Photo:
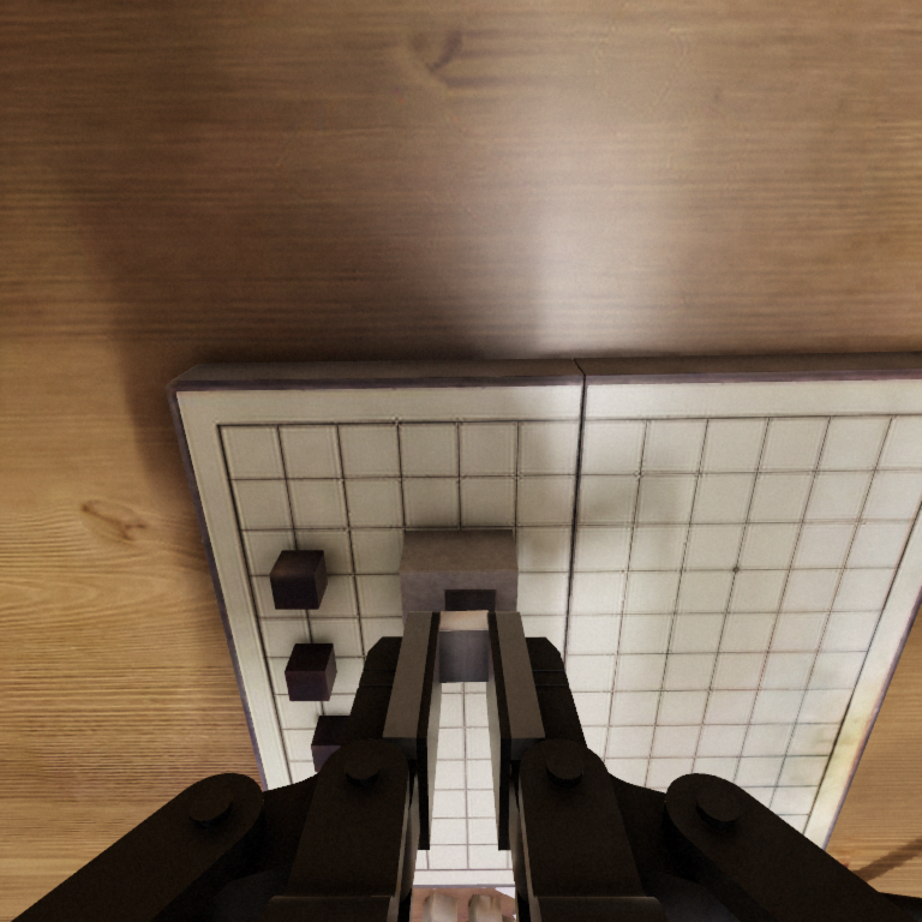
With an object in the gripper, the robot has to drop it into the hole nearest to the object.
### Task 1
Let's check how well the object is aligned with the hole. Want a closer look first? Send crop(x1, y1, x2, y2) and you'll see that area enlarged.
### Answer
crop(380, 560, 550, 730)
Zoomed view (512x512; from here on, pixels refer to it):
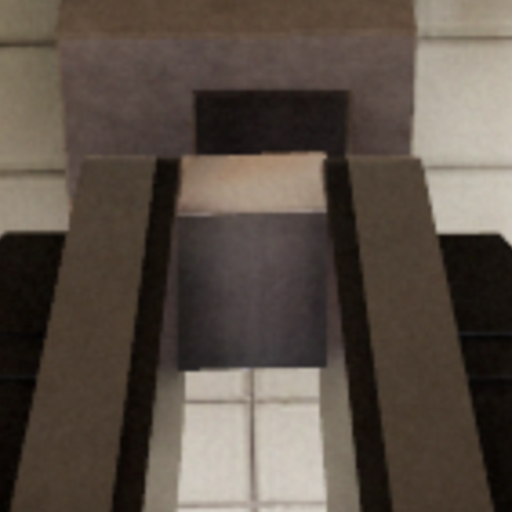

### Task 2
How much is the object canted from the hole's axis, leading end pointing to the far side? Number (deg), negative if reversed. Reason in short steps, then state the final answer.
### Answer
If it were straight, the object would be seen about 41° from end-on
It's seen about 23° from end-on
Its back end leans 41 - 23 = 18° to the near side, so its leading end points to the far side
Answer: 18

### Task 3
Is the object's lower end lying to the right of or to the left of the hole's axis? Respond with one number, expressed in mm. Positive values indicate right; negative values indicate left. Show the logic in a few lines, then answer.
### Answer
Leading end at (251, 226), hole at (271, 154)
Gap along the axis ≈ 7.7 mm
Pushed straight in, it lands at (251, 158)
Its miss has a component of 19.9 px left
Scale that way ≈ 13.09 px/mm
Offset = 19.9 / 13.09 = 1.5 mm
Answer: -1.5

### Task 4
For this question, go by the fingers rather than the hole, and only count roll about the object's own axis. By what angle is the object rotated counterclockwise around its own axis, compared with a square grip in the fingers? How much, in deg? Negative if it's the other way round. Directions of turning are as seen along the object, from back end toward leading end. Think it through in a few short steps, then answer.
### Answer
Across its leading end, its midline runs from (174, 228) to (328, 224)
Square in the fingers, that would run from (174, 226) to (328, 226)
So it's rolled about 2° counterclockwise
Answer: 2
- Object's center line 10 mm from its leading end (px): (250, 287)
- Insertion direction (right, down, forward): [0.00, -0.41, 0.91]
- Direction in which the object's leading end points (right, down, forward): [0.01, -0.11, 0.99]
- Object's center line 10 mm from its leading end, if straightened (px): (251, 329)
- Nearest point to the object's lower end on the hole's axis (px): (272, 222)
